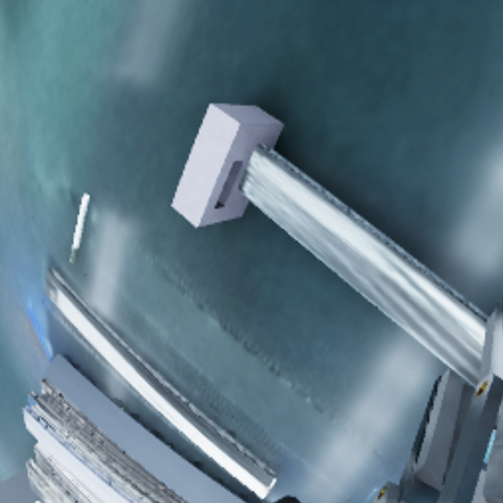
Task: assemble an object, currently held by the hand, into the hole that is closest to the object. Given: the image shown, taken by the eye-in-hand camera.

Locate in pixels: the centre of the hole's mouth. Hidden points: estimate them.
(228, 184)
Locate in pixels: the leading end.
(251, 166)
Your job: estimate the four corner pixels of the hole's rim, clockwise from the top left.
(234, 160), (244, 160), (224, 207), (213, 209)
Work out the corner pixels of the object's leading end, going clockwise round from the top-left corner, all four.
(257, 143), (266, 143), (245, 189), (236, 189)
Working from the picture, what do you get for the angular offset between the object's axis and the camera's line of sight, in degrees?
56°
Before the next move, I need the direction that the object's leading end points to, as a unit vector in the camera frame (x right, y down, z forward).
[-0.74, -0.60, 0.30]
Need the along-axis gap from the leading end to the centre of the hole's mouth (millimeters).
3 mm
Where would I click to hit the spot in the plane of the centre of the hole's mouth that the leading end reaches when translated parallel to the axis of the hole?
(247, 164)
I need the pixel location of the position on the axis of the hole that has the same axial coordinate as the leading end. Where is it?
(232, 187)
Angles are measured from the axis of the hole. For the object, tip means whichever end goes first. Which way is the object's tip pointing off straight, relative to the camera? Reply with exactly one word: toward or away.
away
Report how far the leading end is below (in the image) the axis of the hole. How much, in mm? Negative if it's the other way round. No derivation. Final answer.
-14
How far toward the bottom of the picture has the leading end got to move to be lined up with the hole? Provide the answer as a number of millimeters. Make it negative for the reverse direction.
14
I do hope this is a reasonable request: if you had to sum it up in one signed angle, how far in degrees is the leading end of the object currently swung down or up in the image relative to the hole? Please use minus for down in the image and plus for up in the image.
+2°
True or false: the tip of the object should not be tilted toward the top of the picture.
True
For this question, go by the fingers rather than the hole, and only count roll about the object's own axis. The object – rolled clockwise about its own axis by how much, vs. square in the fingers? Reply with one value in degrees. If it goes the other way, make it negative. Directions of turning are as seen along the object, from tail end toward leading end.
1
